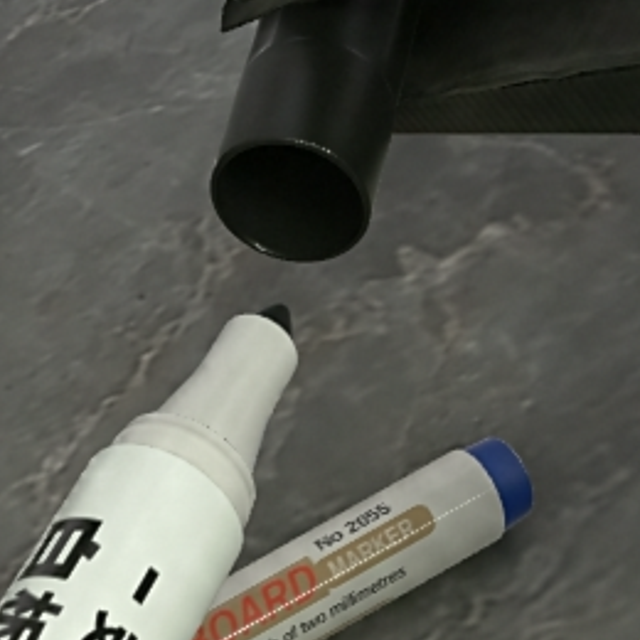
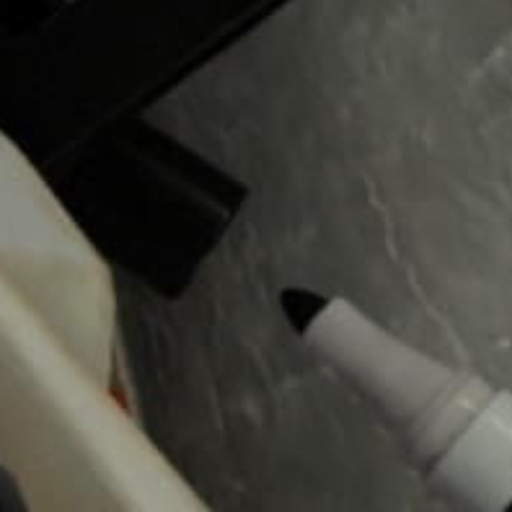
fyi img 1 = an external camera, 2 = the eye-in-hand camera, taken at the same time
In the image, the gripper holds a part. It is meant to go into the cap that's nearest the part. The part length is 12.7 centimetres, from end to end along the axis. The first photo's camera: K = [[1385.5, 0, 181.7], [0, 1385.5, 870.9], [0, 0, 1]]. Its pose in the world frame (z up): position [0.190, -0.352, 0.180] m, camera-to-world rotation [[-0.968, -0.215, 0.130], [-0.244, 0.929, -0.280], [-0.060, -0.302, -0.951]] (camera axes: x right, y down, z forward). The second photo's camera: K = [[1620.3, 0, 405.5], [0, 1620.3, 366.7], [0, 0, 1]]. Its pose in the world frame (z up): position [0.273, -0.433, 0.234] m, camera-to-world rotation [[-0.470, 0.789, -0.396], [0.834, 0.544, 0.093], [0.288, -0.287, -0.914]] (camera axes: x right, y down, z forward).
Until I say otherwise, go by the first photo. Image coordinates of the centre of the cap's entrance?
(289, 204)
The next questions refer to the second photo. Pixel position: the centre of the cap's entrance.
(211, 247)
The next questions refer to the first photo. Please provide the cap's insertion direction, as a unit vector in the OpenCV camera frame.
[0.24, -0.93, 0.26]
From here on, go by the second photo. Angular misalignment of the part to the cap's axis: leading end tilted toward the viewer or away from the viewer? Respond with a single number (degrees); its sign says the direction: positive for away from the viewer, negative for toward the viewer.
13
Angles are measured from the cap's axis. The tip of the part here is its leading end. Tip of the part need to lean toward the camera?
Yes
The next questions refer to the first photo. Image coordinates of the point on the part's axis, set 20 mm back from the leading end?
(184, 475)
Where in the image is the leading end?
(283, 308)
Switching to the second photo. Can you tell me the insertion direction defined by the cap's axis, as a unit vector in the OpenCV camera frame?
[-0.83, -0.55, -0.11]
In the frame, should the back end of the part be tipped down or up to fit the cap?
up
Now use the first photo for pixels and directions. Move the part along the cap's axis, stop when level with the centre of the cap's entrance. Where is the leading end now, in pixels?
(305, 229)
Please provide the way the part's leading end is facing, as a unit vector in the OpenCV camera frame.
[0.42, -0.82, 0.38]
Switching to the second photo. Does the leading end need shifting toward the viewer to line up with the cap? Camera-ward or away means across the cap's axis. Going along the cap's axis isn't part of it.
yes
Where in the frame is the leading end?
(282, 291)
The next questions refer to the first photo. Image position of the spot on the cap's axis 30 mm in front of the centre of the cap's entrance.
(205, 509)
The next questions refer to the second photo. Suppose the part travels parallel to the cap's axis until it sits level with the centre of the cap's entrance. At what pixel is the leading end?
(213, 245)
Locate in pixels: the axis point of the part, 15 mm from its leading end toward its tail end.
(394, 384)
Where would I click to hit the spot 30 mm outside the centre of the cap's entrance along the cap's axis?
(459, 412)
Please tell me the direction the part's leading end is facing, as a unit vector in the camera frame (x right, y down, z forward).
[-0.77, -0.63, 0.11]
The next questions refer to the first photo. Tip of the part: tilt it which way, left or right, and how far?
12° to the left
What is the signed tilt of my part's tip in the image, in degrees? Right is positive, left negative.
12°
